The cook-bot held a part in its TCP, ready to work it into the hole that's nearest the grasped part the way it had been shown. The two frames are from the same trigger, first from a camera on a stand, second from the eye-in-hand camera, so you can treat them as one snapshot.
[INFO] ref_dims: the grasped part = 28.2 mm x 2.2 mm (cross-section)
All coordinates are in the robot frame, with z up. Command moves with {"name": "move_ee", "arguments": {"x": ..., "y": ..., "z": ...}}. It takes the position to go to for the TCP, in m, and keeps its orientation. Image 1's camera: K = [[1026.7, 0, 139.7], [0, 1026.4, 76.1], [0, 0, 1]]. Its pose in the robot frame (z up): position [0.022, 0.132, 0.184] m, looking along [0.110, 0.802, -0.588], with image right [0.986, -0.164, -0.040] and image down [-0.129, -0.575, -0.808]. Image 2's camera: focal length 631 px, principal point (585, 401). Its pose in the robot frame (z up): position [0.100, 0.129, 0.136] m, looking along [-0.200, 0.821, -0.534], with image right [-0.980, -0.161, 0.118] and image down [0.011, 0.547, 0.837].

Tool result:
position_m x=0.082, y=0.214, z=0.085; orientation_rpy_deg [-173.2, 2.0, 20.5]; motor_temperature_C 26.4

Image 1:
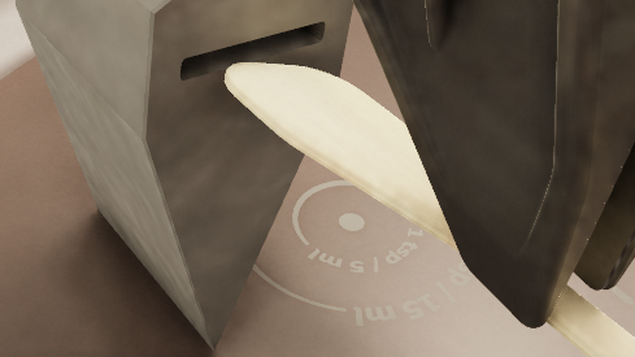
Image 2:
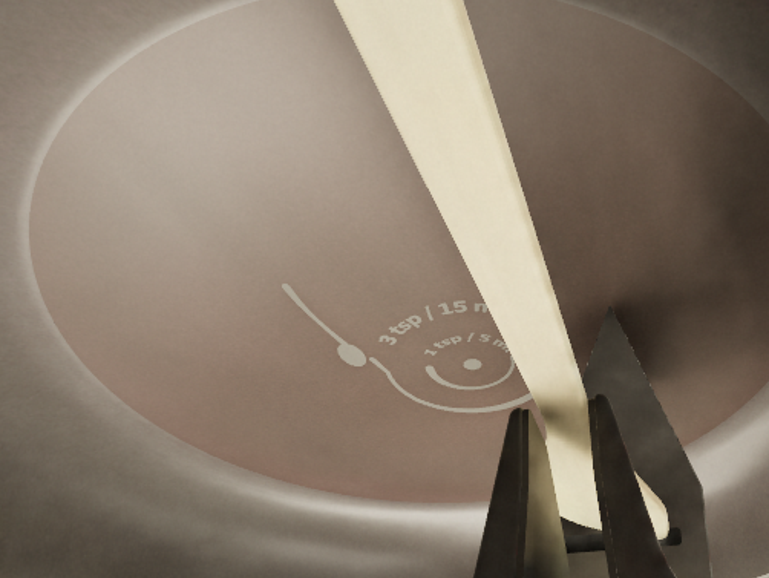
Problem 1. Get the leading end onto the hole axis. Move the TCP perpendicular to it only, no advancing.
{"name": "move_ee", "arguments": {"x": 0.081, "y": 0.214, "z": 0.087}}
